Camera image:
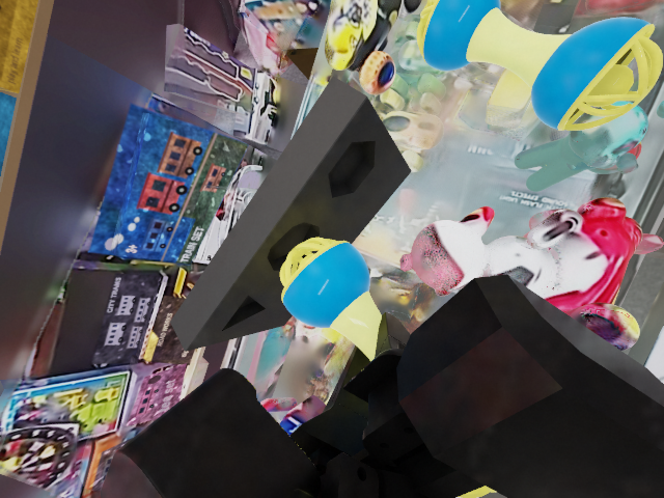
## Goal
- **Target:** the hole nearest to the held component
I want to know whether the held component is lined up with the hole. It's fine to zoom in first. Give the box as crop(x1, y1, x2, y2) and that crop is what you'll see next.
crop(210, 170, 410, 370)
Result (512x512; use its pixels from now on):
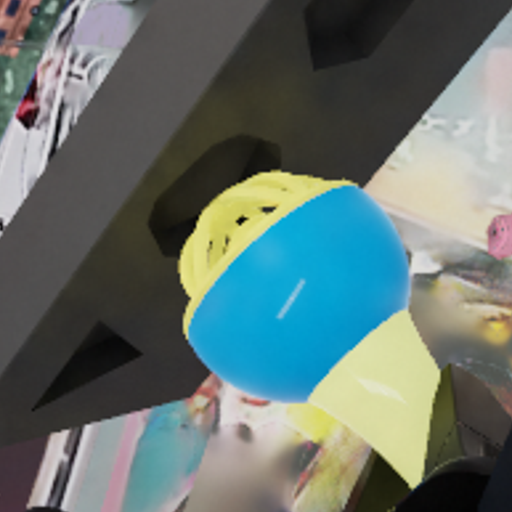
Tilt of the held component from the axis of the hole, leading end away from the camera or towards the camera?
towards
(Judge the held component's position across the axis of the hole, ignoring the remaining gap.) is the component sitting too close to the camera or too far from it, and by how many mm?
too close to the camera, 14.8 mm
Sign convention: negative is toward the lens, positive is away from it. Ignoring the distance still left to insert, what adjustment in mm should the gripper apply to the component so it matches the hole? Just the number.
14.8
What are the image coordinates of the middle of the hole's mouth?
(217, 197)
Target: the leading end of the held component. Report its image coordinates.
(223, 204)
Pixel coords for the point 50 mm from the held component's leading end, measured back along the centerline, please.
(338, 333)
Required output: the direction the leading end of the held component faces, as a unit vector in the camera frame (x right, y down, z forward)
[-0.65, -0.68, 0.33]
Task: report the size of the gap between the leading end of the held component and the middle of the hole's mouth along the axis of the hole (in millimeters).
11.6 mm
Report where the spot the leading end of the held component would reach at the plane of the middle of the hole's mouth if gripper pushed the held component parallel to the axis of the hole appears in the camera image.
(200, 179)
